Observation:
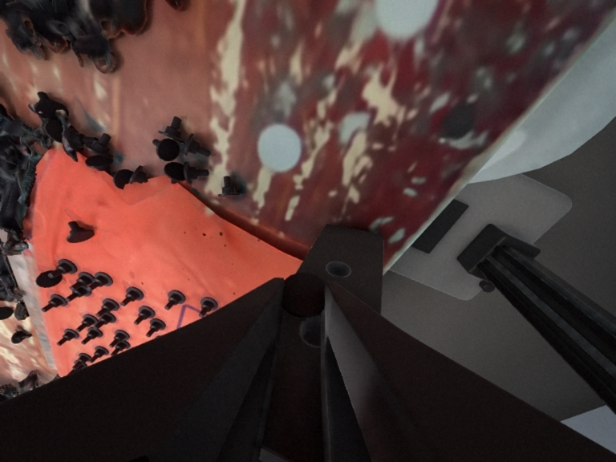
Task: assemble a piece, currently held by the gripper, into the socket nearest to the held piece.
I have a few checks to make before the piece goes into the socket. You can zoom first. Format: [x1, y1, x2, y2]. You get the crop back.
[230, 260, 360, 390]
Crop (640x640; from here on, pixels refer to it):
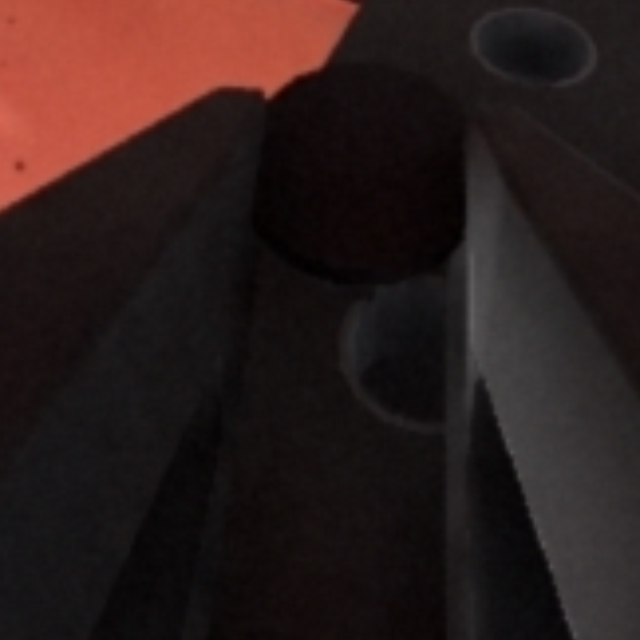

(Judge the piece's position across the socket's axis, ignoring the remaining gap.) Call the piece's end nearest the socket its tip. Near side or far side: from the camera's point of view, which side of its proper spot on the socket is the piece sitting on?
Near side

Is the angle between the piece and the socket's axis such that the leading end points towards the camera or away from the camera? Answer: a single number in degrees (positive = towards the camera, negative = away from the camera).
-12

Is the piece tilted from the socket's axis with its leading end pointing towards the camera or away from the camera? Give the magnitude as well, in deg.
Away, 12°
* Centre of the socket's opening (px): (428, 348)
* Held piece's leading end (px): (352, 275)
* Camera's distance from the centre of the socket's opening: 8.2 cm
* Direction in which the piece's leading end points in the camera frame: [-0.07, 0.77, 0.64]
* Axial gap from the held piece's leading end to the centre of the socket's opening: 8 mm
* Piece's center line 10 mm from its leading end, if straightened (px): (361, 160)
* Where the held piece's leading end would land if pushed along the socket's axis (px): (346, 359)
